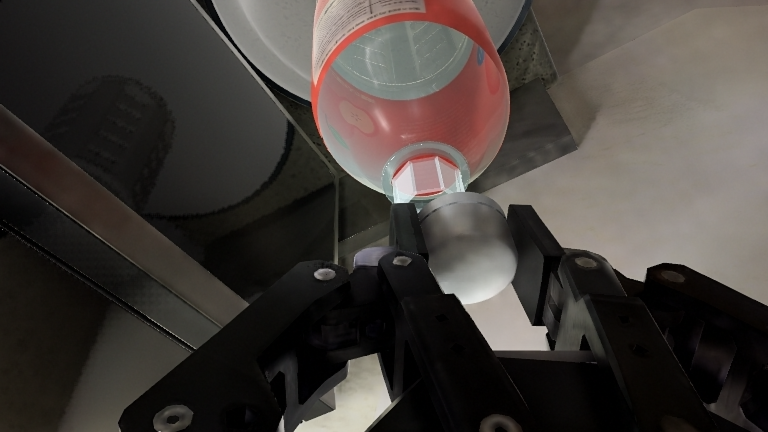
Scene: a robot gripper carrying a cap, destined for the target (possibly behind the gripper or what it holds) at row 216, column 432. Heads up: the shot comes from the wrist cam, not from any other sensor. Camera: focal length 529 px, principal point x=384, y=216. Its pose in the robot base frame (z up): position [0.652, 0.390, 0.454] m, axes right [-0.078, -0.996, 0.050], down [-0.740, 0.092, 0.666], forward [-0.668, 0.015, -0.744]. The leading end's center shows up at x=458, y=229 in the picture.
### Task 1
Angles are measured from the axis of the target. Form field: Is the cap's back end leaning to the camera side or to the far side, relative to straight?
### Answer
The back end leans 4° to the camera side.

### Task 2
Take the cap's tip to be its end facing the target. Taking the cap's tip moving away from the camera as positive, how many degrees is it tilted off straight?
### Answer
4°

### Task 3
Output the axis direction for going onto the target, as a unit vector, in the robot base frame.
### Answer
[0.00, 0.00, -1.00]

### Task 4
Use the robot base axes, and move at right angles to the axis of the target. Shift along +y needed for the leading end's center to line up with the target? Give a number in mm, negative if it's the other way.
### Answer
+7.9

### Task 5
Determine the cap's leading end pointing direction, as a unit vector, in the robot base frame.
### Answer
[-0.06, 0.00, -1.00]

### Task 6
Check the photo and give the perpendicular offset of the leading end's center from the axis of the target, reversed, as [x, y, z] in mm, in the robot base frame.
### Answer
[0.3, 7.9, 0.0]
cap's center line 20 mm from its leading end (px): x=469, y=272
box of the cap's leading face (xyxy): [411, 191, 505, 263]
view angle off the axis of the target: 43°
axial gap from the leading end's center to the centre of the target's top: 7.0 mm
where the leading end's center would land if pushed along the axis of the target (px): x=455, y=215
